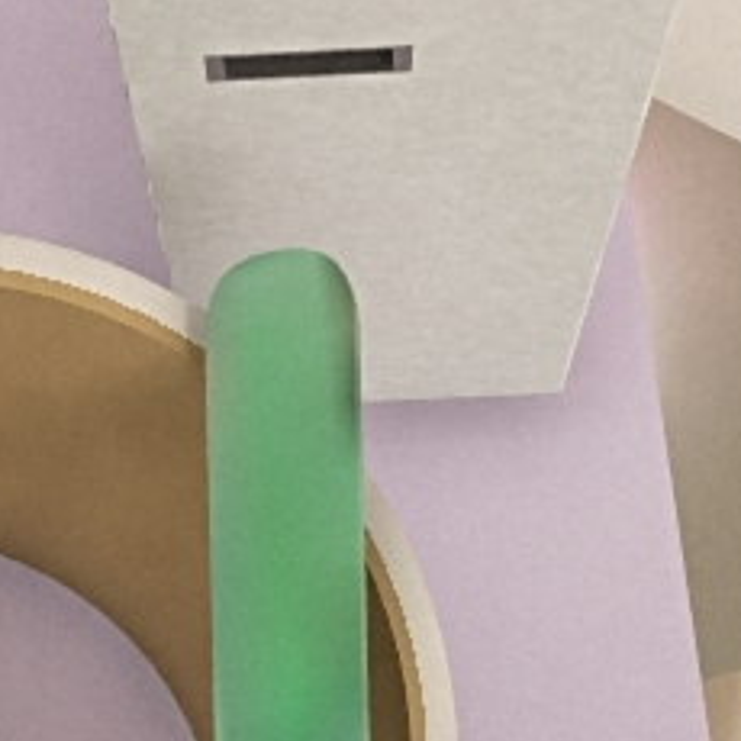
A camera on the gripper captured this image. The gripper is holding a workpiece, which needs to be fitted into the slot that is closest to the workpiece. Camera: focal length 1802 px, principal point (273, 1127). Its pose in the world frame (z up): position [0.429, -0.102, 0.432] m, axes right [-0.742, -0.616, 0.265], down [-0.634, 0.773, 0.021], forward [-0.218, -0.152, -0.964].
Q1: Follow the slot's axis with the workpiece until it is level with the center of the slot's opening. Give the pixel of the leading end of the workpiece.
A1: (275, 63)
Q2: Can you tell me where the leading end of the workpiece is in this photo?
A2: (280, 255)
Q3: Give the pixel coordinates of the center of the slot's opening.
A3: (308, 64)
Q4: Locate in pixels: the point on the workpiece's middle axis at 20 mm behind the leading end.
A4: (285, 495)
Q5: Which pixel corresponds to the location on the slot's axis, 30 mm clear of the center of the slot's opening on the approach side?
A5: (318, 424)
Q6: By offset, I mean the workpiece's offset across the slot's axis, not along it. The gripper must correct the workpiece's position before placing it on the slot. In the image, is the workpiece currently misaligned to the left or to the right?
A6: To the left
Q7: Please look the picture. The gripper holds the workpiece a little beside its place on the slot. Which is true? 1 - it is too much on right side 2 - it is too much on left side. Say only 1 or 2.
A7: 2
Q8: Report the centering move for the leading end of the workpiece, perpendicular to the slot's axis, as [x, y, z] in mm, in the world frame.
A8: [-2.1, -1.9, 0.5]
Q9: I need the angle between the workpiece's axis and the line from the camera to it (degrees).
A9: 66
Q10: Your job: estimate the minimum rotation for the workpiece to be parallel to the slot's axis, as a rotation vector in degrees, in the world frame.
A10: [0, 0, 0]
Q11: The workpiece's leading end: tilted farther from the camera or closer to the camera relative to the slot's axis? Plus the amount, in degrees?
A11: 0°
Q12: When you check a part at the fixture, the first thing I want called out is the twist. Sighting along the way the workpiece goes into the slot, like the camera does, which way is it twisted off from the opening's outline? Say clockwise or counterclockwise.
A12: counterclockwise
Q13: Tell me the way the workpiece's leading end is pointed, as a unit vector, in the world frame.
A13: [0.66, -0.75, 0.00]
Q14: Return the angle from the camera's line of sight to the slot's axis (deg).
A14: 61
